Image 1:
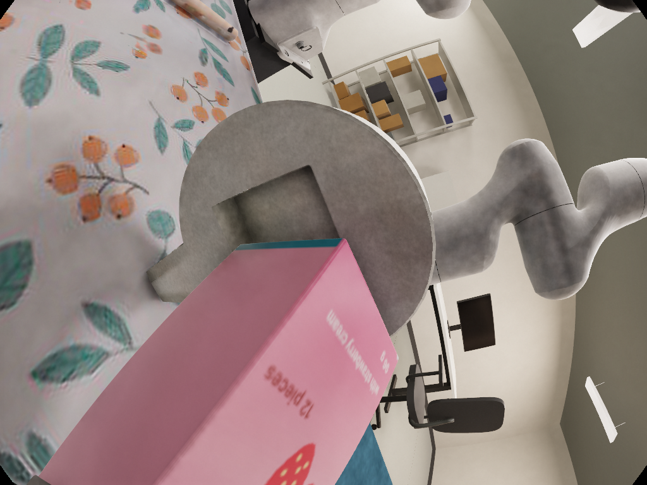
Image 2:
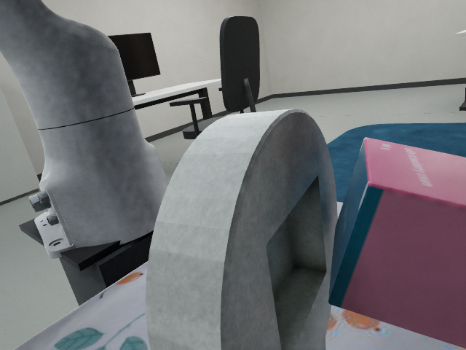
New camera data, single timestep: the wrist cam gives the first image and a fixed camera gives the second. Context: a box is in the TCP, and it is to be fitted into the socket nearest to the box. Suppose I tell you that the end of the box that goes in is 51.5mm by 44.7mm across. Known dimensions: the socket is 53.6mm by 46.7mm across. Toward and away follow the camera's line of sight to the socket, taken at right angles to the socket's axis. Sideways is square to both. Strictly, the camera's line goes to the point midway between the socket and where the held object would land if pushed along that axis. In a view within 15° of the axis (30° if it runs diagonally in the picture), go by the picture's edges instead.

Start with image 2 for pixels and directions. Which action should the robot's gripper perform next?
Swing the box's back end 10 degrees up in the image and 18 degrees toward the camera, pivoting on its leading end. Move the box 20 mm down in the image and 6 mm toward the camera. Then guide it straight in.
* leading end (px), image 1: (320, 302)
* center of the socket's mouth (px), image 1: (283, 252)
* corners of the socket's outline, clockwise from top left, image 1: (211, 206), (310, 162), (364, 301), (266, 315)
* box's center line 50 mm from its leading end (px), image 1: (226, 430)
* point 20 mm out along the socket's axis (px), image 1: (256, 279)
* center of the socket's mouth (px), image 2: (303, 261)
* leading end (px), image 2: (346, 210)
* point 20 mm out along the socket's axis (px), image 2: (361, 270)
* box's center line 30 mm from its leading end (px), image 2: (435, 234)
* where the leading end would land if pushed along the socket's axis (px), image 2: (312, 208)
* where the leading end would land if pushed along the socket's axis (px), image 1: (330, 282)
